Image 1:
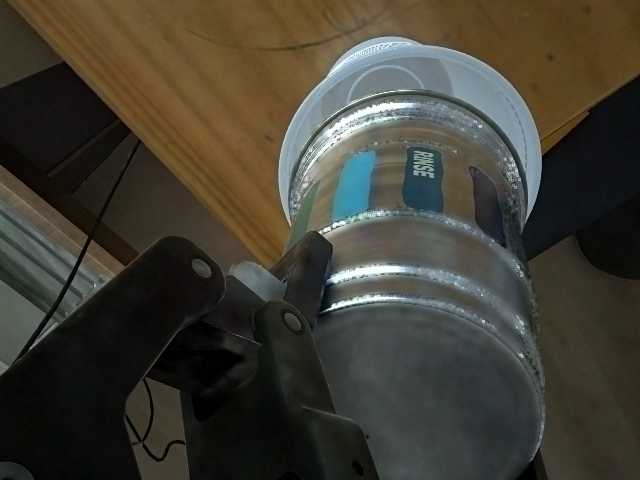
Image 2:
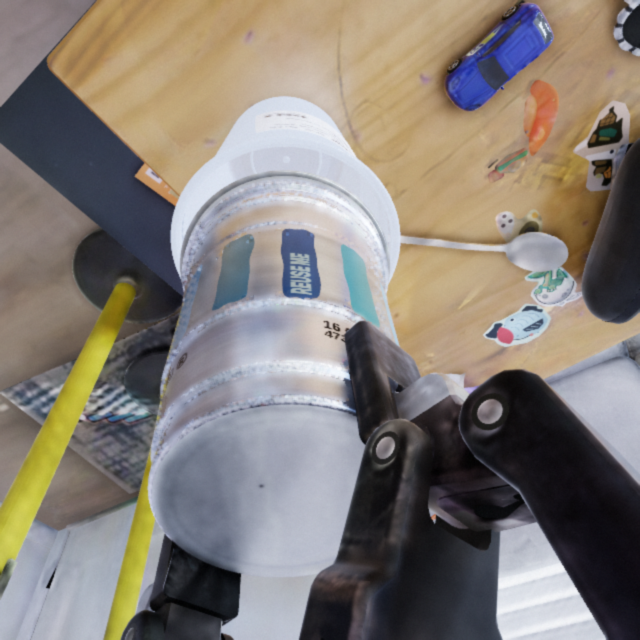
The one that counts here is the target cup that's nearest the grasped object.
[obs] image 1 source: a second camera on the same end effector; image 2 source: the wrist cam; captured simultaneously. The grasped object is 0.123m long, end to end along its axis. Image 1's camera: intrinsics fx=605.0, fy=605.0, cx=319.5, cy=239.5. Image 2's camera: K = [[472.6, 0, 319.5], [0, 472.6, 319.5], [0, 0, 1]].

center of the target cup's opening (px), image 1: (408, 181)
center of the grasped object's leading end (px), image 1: (404, 206)
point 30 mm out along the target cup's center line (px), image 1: (416, 208)
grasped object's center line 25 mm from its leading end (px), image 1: (403, 233)
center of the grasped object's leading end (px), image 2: (286, 274)
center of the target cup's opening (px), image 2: (287, 253)
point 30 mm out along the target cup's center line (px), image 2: (287, 286)
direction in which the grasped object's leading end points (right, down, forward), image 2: [-0.06, -0.53, 0.85]
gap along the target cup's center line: 26.9 mm
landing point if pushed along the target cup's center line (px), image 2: (286, 245)
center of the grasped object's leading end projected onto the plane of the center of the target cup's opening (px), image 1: (398, 182)
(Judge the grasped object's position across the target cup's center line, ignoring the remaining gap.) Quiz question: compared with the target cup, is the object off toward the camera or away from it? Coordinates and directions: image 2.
Toward it
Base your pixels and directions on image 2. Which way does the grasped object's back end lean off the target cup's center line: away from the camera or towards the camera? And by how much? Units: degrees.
6° towards
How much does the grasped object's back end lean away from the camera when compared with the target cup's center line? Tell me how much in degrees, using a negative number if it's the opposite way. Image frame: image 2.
-6
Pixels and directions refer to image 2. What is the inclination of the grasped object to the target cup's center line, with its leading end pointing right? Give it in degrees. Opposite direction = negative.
0
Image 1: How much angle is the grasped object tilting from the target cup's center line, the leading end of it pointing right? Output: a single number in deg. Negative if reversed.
6
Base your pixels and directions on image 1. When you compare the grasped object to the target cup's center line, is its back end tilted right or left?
left
